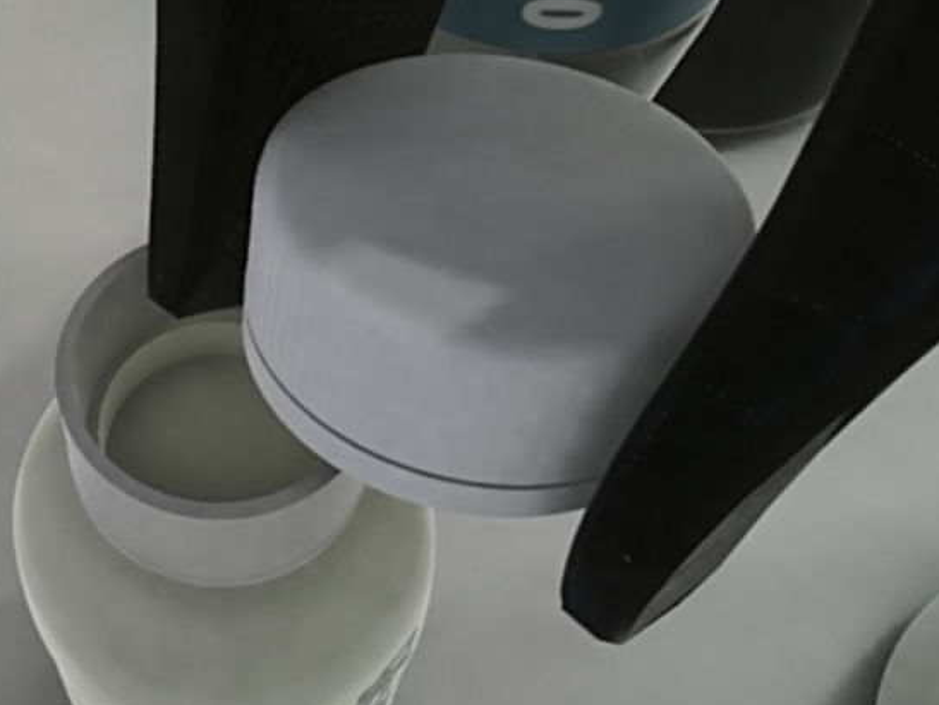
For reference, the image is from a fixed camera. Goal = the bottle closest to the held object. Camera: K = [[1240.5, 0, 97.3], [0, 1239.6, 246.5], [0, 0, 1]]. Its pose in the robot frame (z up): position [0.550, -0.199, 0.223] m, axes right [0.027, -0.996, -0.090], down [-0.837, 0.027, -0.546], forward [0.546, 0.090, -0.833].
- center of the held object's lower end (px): [463, 333]
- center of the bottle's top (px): [216, 363]
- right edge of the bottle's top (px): [383, 389]
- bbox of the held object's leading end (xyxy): [243, 192, 699, 517]
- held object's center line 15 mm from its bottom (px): [494, 205]
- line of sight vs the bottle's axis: 28°
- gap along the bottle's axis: 15 mm
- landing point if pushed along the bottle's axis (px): [440, 406]
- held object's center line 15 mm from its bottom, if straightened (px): [493, 240]
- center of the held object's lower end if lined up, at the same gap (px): [214, 290]

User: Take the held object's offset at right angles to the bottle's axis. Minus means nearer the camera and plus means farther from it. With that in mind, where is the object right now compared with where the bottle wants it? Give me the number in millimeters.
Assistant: -1 mm

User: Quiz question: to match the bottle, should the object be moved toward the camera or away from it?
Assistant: Away from it

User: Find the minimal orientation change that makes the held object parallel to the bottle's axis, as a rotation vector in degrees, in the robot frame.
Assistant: [-3, -14, 0]

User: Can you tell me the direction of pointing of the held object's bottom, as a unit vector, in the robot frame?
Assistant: [-0.25, 0.04, -0.97]

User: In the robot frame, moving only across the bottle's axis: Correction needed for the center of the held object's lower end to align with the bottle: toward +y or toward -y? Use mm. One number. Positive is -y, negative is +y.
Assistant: -22

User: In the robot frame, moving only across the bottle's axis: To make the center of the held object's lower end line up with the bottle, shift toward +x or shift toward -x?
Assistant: +x

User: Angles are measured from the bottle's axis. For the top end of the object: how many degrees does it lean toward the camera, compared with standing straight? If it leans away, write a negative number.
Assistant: -14°

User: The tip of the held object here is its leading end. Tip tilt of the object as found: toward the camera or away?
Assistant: As found, the tip is tilted 14° toward the camera.
